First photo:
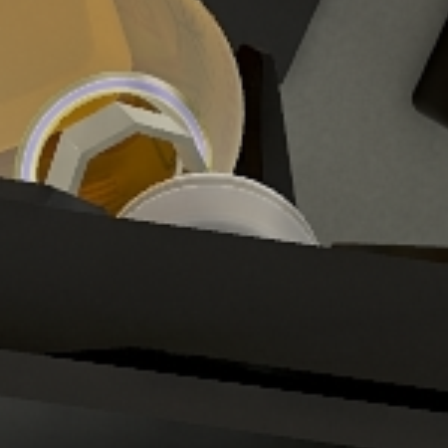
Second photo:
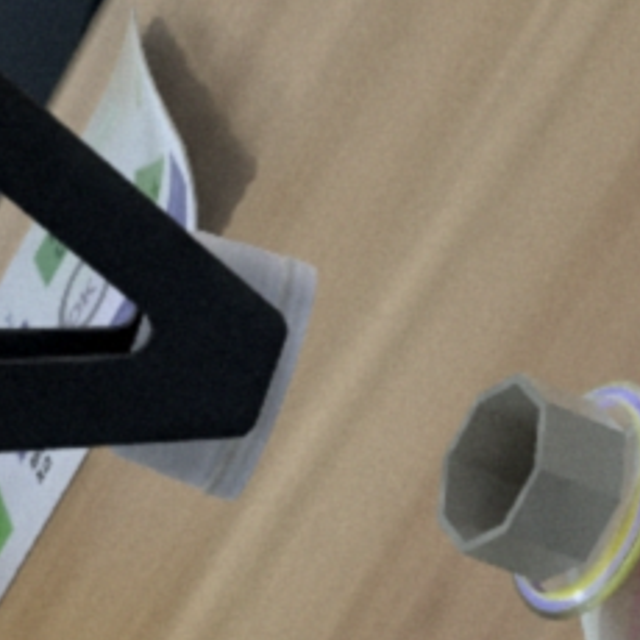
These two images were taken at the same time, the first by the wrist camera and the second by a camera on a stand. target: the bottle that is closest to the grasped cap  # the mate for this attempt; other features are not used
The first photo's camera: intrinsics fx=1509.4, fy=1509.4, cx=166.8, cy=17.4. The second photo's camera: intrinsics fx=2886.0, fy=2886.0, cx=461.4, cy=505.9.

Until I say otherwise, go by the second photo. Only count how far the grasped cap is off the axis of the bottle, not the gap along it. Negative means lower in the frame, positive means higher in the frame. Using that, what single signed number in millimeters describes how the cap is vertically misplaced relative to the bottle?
-1 mm
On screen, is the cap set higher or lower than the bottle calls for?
lower
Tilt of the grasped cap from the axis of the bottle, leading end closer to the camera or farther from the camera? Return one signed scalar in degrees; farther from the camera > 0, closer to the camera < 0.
-18
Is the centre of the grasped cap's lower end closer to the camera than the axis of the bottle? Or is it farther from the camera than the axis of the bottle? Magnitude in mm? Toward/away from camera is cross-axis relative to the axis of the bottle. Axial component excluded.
0 mm
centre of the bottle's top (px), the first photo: [140, 200]
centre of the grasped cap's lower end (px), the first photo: [209, 283]
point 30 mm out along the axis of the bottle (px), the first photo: [202, 271]
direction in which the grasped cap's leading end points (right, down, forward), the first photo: [0.03, -0.21, 0.98]
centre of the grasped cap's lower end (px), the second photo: [272, 384]
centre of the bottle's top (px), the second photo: [490, 462]
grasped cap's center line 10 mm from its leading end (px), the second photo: [193, 355]
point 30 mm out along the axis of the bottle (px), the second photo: [289, 384]
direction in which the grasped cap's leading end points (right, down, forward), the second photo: [0.92, 0.32, 0.20]
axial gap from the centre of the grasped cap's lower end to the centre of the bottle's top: 32 mm
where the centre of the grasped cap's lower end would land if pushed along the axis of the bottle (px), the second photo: [489, 468]
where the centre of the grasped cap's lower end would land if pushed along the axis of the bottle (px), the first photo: [142, 205]
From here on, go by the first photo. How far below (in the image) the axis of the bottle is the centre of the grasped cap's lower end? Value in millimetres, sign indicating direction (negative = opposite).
1
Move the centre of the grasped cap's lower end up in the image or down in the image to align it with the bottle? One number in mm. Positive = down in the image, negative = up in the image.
-1
